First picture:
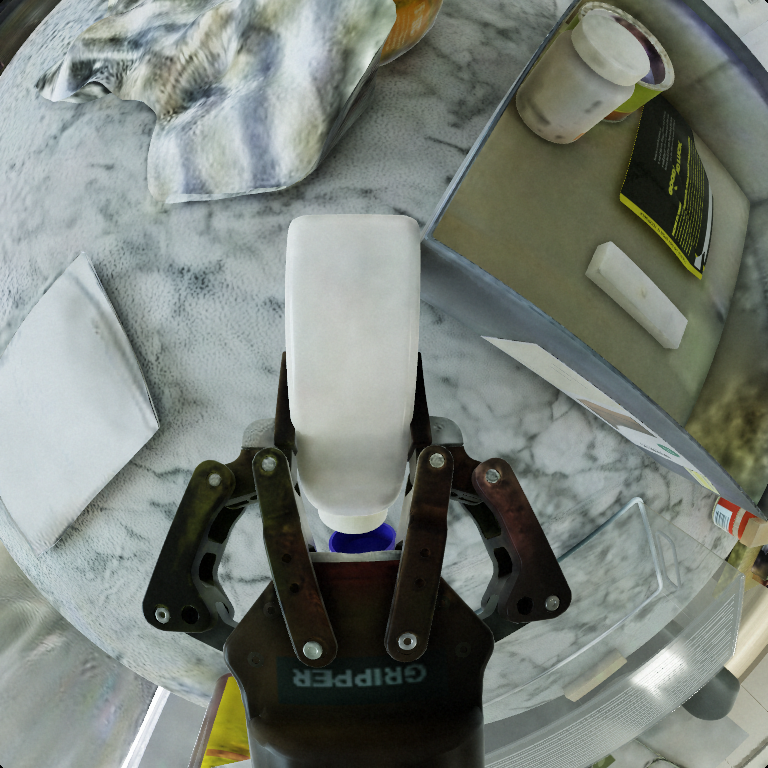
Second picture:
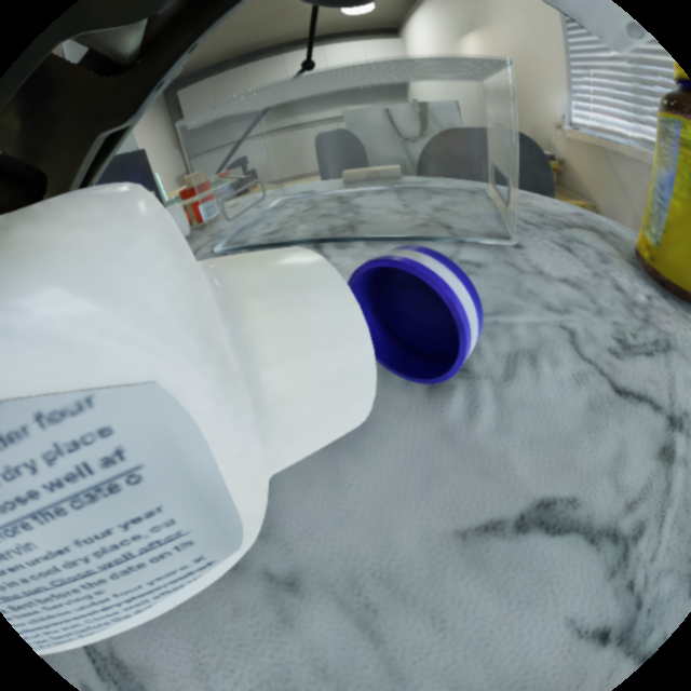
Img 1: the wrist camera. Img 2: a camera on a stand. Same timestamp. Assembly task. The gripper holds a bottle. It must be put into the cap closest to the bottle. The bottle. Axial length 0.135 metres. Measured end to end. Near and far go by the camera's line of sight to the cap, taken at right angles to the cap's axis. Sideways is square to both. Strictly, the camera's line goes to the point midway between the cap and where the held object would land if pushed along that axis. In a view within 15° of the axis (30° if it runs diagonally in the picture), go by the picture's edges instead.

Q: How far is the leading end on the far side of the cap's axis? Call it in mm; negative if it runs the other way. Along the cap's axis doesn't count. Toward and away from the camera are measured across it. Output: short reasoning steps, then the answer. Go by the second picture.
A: The second picture: leading end at (309, 341), cap at (400, 326)
The first picture: leading end at (352, 509), cap at (362, 539)
Let g be the gap along the axis, d the offset away from the second picture's camera, and s the offset downward in the second picture
s ≈ -10.5 mm
In the second picture it looks 13.7 mm out along the axis: 0.73 g + 0.68 d + 0.06 s = 13.7
In the first picture it looks -1.6 mm across the axis (right is positive): 0.72 d - 0.7 s = -1.6
Solving: g = 31.2 mm, d = -12.4 mm
Final answer: -12.4
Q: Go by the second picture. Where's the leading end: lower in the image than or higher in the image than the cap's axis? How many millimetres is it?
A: 10.5 mm higher
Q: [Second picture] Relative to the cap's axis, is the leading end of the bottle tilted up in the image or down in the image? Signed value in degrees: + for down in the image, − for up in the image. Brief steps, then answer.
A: Leading end at (309, 341)
50 mm back along its center line: (43, 444)
If it were straight, that would be at (87, 520)
The difference has a component of 83.6 px up in the image
At about 6.56 px/mm, that's 83.6 / 6.56 = 12.7 mm
Its tail end leans asin(12.7 / 50) = 15° that way, so its leading end points down in the image
Final answer: 15
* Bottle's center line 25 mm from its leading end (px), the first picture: (352, 470)
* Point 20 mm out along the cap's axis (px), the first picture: (356, 510)
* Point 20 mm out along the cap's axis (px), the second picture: (355, 369)
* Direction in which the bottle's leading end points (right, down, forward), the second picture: [0.77, -0.31, 0.56]
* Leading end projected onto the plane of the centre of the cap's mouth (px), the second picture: (400, 273)
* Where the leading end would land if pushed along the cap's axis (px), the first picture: (362, 556)
